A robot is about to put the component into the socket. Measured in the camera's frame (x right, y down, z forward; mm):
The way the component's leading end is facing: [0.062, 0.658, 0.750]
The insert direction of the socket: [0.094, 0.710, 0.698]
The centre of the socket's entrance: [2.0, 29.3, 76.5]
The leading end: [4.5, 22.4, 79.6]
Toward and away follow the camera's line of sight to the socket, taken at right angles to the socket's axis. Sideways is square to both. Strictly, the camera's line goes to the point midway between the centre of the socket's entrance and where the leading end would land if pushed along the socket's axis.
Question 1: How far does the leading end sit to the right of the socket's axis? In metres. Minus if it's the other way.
0.0035

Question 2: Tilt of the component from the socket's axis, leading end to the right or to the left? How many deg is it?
left, 1°

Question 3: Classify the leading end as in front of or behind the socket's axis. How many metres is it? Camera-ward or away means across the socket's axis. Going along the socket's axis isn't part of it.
behind, 0.0068 m

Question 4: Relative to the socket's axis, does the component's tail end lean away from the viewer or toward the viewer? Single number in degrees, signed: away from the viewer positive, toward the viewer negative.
-4
